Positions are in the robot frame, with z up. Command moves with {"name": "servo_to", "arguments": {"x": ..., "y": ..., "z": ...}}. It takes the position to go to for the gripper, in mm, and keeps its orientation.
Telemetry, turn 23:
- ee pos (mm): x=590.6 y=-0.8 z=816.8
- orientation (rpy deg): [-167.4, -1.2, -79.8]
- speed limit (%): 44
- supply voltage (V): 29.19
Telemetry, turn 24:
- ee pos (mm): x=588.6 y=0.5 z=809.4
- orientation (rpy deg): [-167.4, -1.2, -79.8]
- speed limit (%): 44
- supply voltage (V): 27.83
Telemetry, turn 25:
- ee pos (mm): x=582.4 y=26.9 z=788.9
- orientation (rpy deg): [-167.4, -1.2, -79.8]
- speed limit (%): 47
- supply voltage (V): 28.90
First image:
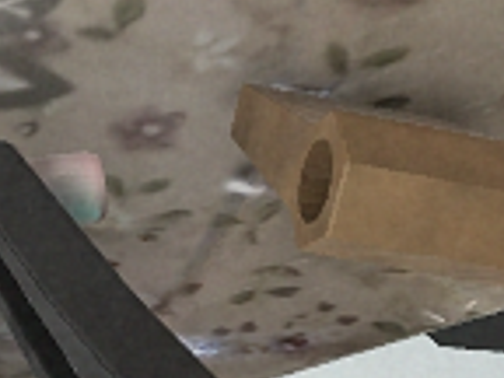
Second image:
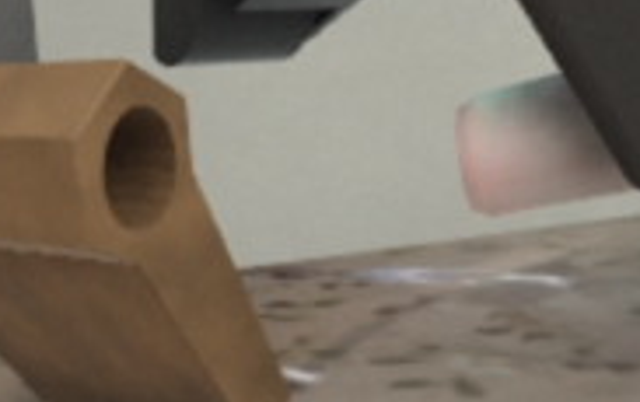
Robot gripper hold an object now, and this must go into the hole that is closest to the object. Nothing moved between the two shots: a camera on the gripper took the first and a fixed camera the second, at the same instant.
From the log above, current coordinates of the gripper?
x=582.4 y=26.9 z=788.9
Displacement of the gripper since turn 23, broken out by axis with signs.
x=-8.2 y=27.7 z=-27.9
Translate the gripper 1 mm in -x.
{"name": "servo_to", "arguments": {"x": 581.4, "y": 26.9, "z": 788.9}}
